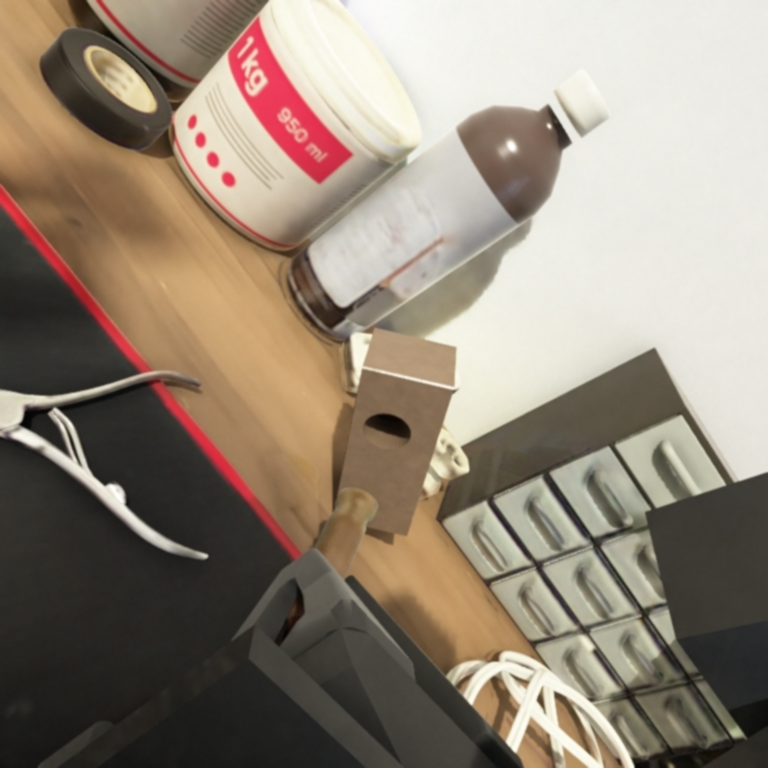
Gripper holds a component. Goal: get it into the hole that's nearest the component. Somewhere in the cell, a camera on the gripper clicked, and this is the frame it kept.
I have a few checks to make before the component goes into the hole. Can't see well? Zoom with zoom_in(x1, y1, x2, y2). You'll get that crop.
zoom_in(310, 400, 510, 600)
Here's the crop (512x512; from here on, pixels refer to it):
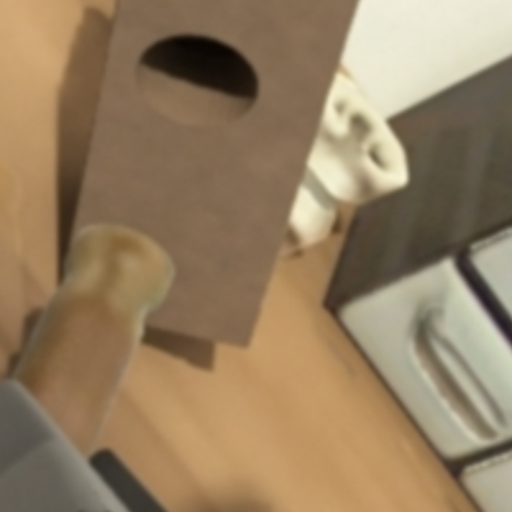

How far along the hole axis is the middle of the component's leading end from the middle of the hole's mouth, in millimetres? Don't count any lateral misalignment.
34.9 mm

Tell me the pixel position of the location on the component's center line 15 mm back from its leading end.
[92, 334]

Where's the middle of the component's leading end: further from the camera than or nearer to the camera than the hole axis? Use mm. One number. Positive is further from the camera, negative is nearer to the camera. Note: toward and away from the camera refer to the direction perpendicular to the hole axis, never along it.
5.9

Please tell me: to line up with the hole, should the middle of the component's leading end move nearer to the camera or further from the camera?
nearer

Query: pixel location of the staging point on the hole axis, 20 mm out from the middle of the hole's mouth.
[179, 163]

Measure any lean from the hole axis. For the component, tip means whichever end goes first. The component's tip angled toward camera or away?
toward

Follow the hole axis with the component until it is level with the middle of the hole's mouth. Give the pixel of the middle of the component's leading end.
[162, 102]

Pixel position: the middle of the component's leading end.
[126, 253]

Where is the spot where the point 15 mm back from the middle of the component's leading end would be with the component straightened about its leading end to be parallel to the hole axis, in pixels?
[107, 333]

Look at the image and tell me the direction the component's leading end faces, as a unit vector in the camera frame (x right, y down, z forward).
[0.28, -0.57, 0.77]

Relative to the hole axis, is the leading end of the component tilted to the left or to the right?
right

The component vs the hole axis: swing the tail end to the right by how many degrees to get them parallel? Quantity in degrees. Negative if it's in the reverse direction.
8
